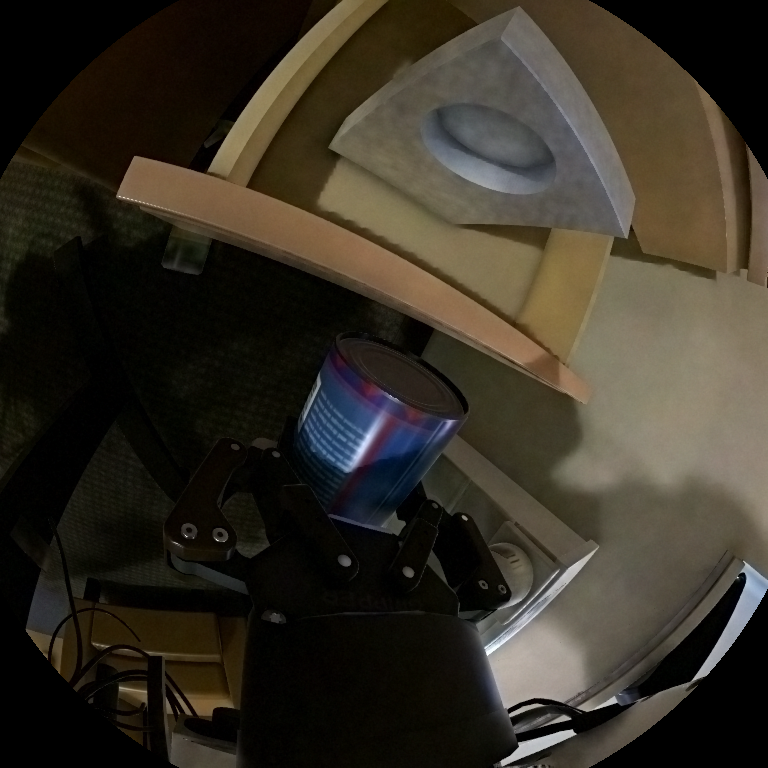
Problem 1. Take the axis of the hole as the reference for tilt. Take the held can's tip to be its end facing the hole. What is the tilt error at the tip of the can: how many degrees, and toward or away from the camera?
8.9° toward the camera
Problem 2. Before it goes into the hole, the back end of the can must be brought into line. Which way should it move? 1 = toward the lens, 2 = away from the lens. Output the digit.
1
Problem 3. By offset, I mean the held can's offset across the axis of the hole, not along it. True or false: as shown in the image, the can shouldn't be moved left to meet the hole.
False
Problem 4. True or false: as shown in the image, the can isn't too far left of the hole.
True
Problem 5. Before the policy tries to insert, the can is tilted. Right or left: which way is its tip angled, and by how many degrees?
Right, 6.0 degrees
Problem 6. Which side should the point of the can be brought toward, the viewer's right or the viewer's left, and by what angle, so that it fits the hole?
The viewer's left, 6.0°
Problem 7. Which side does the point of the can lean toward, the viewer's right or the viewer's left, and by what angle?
The viewer's right, 6.0°
